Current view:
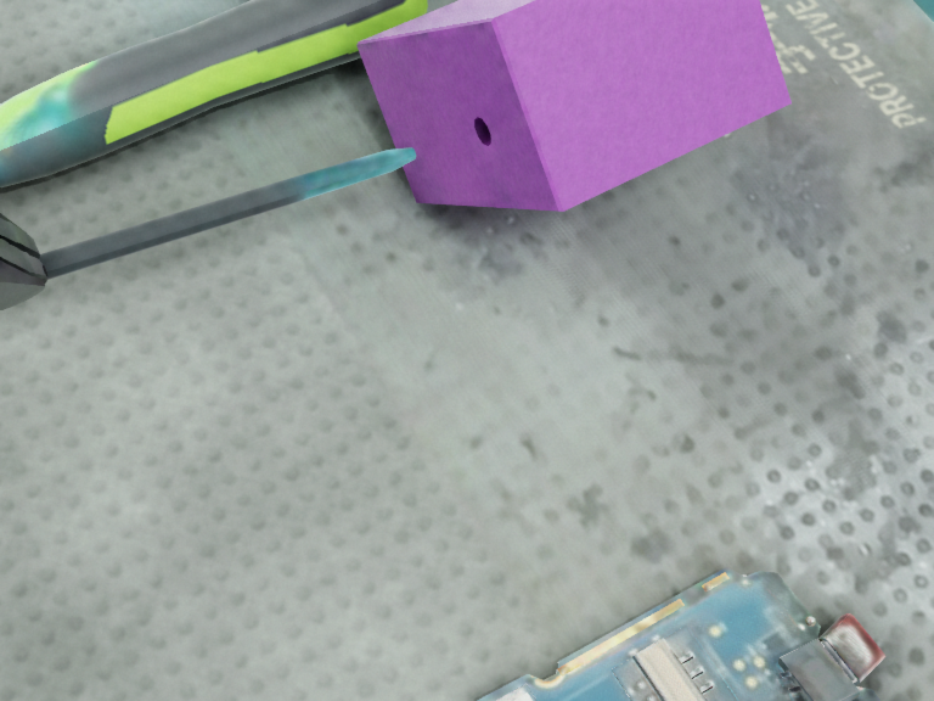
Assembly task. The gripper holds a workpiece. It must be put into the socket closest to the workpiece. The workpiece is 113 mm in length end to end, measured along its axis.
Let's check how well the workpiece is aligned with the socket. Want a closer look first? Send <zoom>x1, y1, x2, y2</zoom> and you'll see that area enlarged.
<zoom>240, 0, 580, 340</zoom>
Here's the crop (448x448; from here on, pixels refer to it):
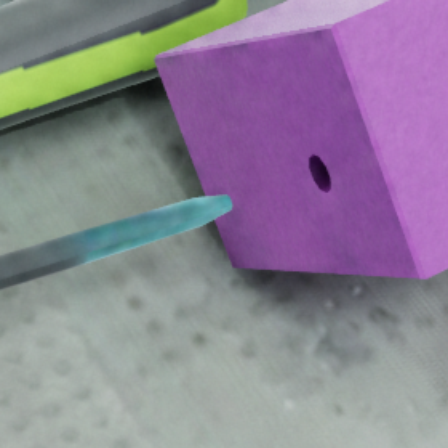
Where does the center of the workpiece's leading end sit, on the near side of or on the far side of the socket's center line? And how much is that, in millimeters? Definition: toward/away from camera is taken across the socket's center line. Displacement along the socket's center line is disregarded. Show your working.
Leading end at [228, 202], socket at [319, 173]
Gap along the axis ≈ 10.0 mm
Pushed straight in, it lands at [298, 171]
Its miss has a component of 19.0 px to the far side
Scale that way ≈ 3.23 px/mm
Offset = 19.0 / 3.23 = 5.9 mm
=> far side, 5.9 mm
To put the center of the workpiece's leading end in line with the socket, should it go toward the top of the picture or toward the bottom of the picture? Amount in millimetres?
down, 1.3 mm
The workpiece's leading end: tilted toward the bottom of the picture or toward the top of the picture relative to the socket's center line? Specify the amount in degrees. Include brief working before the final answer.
Leading end at [228, 202]
20 mm back along its center line: [78, 248]
If it were straight, that would be at [83, 266]
The difference has a component of 18.6 px toward the top of the picture
At about 8.58 px/mm, that's 18.6 / 8.58 = 2.2 mm
Its rear end leans asin(2.2 / 20) = 6° that way, so its leading end points toward the bottom of the picture
=> down, 6°
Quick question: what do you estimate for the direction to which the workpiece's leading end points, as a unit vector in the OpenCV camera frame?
[0.87, -0.32, 0.38]
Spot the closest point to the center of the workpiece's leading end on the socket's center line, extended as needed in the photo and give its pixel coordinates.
[249, 205]
